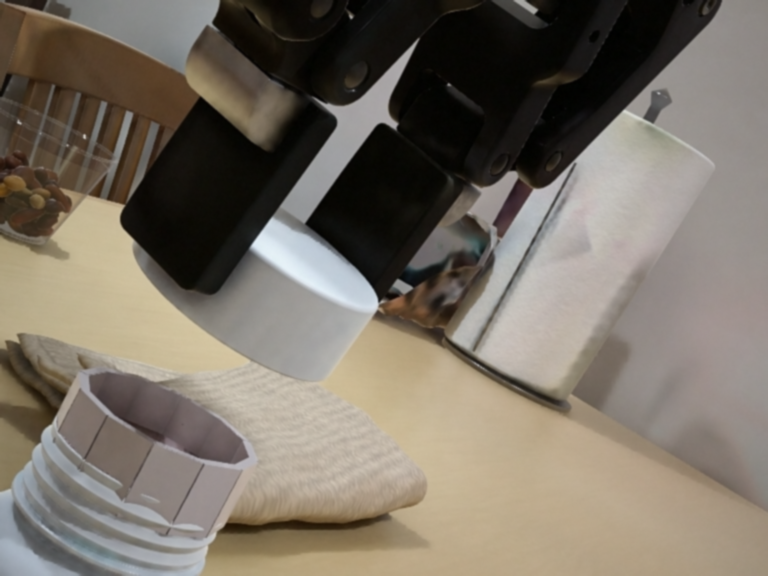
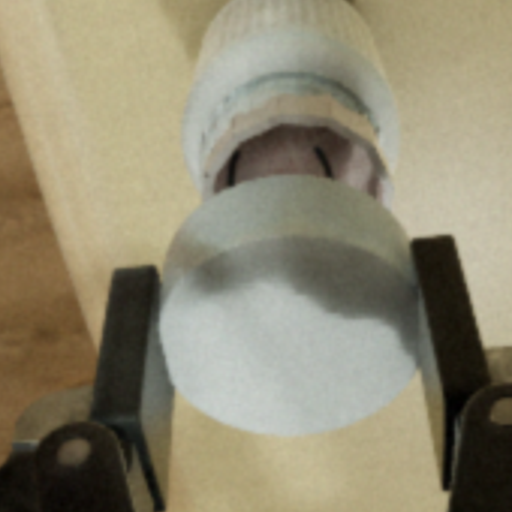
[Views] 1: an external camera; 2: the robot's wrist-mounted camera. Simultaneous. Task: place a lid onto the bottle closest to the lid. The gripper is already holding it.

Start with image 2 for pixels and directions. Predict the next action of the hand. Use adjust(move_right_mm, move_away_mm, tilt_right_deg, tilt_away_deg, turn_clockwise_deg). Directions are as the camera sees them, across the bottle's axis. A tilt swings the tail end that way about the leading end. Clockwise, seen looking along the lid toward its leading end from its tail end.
adjust(2.0, -3.1, 0, -9, 0)
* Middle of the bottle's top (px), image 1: [169, 415]
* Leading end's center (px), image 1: [233, 307]
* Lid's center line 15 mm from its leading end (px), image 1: [278, 244]
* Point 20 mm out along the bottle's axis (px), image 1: [216, 325]
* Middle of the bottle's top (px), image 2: [298, 204]
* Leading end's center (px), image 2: [290, 281]
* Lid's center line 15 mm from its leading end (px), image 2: [292, 338]
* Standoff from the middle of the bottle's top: 25.2 mm
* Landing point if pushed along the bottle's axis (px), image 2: [288, 219]
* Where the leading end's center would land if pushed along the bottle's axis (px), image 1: [172, 423]

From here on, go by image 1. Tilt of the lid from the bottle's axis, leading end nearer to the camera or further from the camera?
Further
